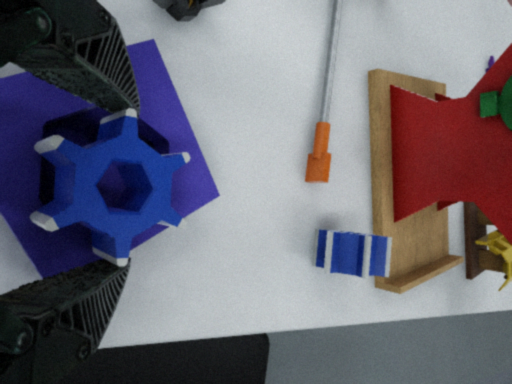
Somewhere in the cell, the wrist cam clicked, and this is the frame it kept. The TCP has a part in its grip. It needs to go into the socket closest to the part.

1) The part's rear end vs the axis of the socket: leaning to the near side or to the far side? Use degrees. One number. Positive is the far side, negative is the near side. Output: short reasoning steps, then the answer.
If it were straight, the part would be seen about 15° from end-on
It's seen about 17° from end-on
Its rear end leans 17 - 15 = 2° to the far side, so its leading end points to the near side
Final answer: 2
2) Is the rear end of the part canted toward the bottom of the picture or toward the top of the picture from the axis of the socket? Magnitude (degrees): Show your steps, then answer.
Leading end at (101, 185)
30 mm back along its center line: (121, 186)
If it were straight, that would be at (119, 186)
The difference has a component of 0.7 px toward the bottom of the picture
At about 2.15 px/mm, that's 0.7 / 2.15 = 0.3 mm
Its rear end leans asin(0.3 / 30) = 1° that way, so its leading end points toward the top of the picture
Final answer: Down, 1 degree
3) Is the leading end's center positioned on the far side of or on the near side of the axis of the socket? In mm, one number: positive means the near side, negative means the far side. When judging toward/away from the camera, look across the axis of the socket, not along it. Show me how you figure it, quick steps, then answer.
Leading end at (101, 185), socket at (111, 168)
Gap along the axis ≈ 2.3 mm
Pushed straight in, it lands at (100, 185)
Its miss has a component of 12.2 px to the near side
Scale that way ≈ 1.93 px/mm
Offset = 12.2 / 1.93 = 6.3 mm
Final answer: 6.3
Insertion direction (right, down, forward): [-0.63, -0.02, 0.78]
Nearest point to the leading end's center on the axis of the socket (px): (112, 168)
